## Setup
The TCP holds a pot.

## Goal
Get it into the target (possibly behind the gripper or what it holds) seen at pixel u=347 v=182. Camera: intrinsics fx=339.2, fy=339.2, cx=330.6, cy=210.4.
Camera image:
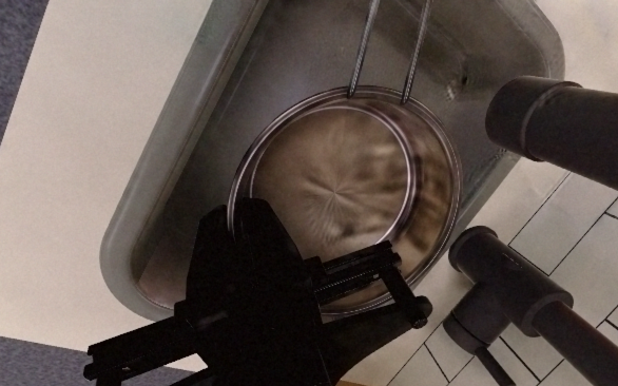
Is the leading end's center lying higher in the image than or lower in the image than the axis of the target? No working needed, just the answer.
higher
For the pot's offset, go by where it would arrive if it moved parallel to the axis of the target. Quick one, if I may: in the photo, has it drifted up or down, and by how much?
Up, 4 mm
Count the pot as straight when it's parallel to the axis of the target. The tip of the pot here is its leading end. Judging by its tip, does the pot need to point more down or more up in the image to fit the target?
up
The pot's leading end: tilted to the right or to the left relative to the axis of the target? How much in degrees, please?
3° left
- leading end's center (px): [334, 192]
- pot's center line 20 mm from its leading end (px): [348, 208]
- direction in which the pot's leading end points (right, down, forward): [-0.31, -0.39, 0.87]
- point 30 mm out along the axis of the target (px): [367, 207]
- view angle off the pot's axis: 27°
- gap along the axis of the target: 17 mm
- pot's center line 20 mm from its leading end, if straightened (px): [346, 210]
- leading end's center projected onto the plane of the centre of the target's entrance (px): [325, 178]
